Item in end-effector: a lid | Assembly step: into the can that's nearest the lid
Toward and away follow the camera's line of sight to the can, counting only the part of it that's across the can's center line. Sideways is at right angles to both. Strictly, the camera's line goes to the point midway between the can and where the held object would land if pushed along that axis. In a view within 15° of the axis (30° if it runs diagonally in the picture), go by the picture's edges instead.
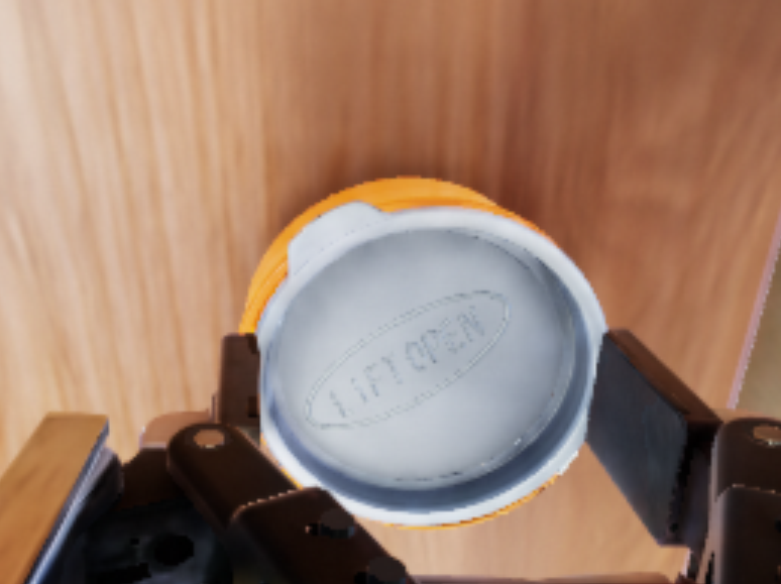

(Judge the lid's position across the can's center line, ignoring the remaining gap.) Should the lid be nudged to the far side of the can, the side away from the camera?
Yes
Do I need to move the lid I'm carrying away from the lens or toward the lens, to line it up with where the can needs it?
I need to move it away from the lens.
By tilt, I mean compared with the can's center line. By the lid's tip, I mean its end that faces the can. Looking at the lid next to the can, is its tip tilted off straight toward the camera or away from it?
Its tip is tilted off away from the camera.
